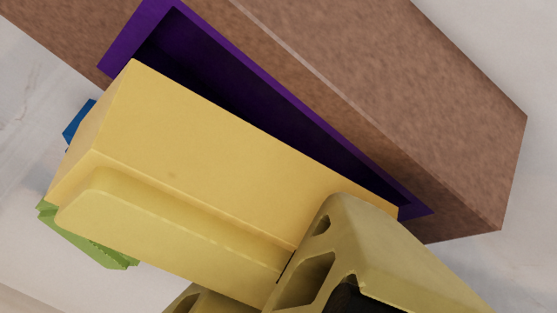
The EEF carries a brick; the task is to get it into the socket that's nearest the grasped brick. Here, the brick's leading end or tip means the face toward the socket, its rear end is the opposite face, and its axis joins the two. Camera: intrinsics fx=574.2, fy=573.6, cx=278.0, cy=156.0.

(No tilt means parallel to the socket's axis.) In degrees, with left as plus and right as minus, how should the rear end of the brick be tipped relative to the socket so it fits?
+11°
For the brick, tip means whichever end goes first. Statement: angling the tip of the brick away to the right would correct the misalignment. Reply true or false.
true
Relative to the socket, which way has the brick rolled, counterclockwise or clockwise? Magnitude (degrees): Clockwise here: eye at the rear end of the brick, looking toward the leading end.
0°
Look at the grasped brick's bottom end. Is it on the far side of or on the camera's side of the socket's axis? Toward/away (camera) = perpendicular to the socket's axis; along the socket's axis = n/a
camera's side
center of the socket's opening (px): (259, 137)
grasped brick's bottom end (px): (240, 164)
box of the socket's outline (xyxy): [116, 5, 412, 228]
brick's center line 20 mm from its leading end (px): (214, 250)
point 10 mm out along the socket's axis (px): (241, 170)
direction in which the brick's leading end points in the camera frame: [0.22, -0.84, 0.49]
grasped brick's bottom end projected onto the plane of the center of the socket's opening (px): (263, 123)
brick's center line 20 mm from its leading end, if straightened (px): (197, 242)
